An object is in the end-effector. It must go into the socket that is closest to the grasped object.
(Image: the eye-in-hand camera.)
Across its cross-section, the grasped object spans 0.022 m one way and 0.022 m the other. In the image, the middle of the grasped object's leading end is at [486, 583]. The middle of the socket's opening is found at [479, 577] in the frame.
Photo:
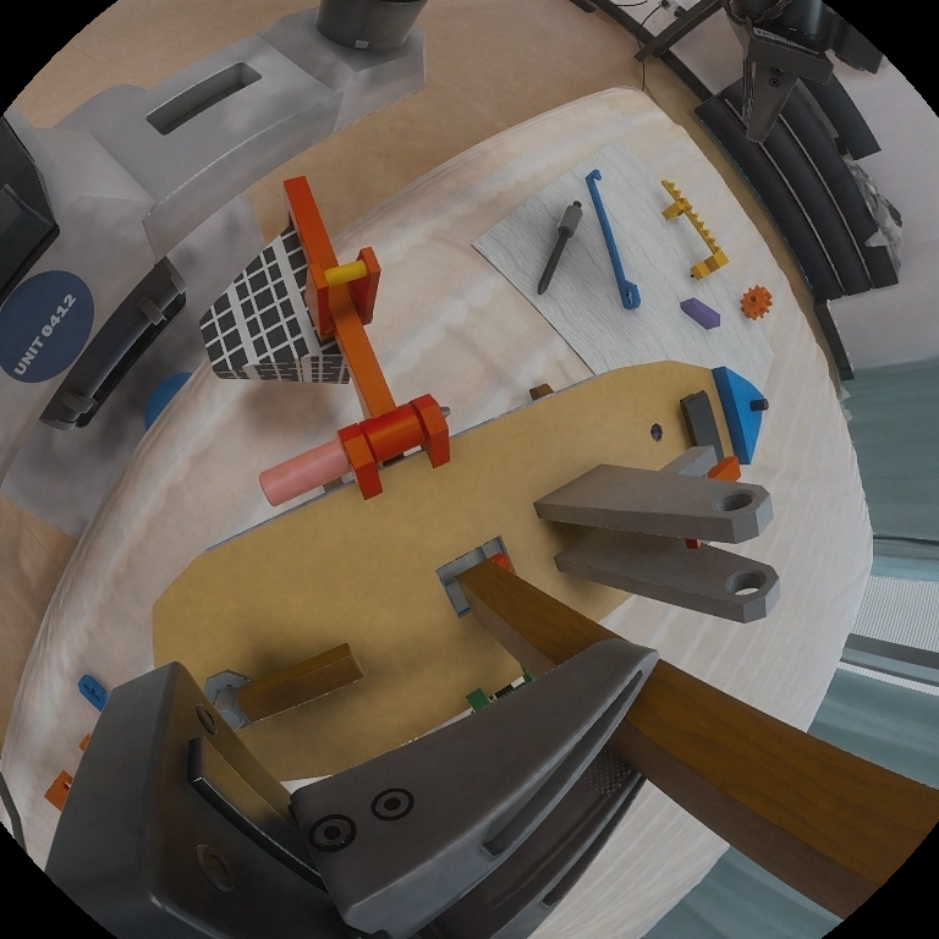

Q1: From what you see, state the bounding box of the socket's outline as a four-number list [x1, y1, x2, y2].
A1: [435, 535, 519, 618]
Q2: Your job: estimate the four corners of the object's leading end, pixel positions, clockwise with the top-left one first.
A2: [454, 575], [499, 550], [516, 591], [473, 616]
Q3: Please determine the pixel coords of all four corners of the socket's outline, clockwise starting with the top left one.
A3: [435, 570], [500, 535], [519, 582], [458, 618]
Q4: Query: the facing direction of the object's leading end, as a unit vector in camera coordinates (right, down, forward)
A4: [-0.34, -0.04, 0.94]
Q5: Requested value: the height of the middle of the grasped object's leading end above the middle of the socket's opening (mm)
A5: 2.7 mm
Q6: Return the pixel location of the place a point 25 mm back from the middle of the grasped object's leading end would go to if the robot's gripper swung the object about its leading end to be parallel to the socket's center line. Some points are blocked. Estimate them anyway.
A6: [514, 600]
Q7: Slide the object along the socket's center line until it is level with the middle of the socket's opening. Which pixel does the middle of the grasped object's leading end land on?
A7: [483, 582]
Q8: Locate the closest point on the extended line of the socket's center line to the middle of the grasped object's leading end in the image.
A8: [482, 578]
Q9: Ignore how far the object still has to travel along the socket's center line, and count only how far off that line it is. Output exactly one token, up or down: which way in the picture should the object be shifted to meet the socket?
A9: up
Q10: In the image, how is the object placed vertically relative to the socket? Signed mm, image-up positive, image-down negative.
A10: -2.5 mm
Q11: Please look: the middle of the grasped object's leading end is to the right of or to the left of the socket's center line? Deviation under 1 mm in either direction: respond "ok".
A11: right
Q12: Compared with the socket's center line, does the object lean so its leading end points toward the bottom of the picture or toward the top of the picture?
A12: up
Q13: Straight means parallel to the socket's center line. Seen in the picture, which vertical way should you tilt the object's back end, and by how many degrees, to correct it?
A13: Up, 3°
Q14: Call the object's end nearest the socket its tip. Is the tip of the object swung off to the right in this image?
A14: Yes.
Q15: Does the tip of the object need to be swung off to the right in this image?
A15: No.
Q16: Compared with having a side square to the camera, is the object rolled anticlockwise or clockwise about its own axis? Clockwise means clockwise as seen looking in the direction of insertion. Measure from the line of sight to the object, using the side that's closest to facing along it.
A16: clockwise
